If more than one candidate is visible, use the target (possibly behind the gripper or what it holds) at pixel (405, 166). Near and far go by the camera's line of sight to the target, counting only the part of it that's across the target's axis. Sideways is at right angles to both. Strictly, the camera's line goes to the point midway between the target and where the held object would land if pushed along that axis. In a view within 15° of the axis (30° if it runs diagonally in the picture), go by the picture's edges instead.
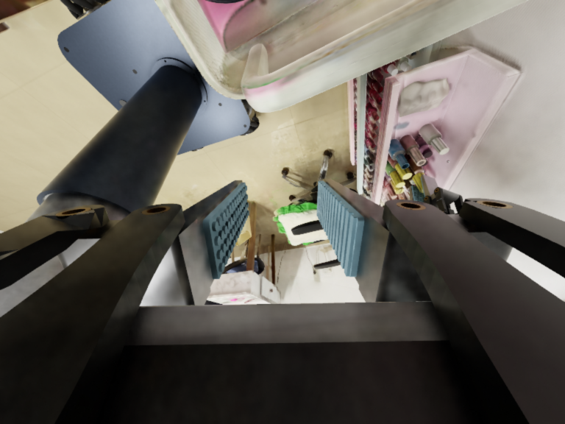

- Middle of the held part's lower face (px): [418, 176]
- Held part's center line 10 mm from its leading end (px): [420, 180]
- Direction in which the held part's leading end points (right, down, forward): [-0.03, -0.83, 0.56]
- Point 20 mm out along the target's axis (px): [409, 172]
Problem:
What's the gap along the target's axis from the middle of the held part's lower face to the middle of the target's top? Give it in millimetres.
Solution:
Hard to tell at this size: about 3 to 52 mm. A closer look would help.
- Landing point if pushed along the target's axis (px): [410, 164]
